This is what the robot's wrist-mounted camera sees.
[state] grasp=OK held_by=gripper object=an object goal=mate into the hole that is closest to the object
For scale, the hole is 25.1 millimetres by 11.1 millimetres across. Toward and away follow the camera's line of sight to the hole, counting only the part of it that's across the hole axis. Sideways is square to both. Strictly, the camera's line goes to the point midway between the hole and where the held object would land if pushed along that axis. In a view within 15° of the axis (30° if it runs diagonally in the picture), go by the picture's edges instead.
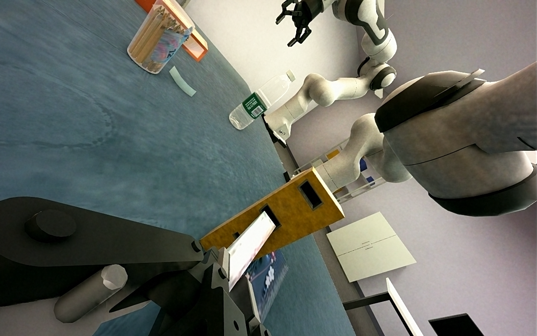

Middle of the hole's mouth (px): (270, 217)
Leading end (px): (268, 219)
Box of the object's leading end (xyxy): [261, 210, 275, 227]
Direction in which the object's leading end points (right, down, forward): [0.52, -0.39, 0.76]
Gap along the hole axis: 5 mm
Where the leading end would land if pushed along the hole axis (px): (269, 217)
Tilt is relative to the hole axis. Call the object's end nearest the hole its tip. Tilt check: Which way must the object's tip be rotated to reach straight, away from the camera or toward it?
The tip must be rotated 22° away from the camera.
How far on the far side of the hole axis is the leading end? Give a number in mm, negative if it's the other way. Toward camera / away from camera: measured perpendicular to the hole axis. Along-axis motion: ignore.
0
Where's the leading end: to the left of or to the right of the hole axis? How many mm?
0 mm
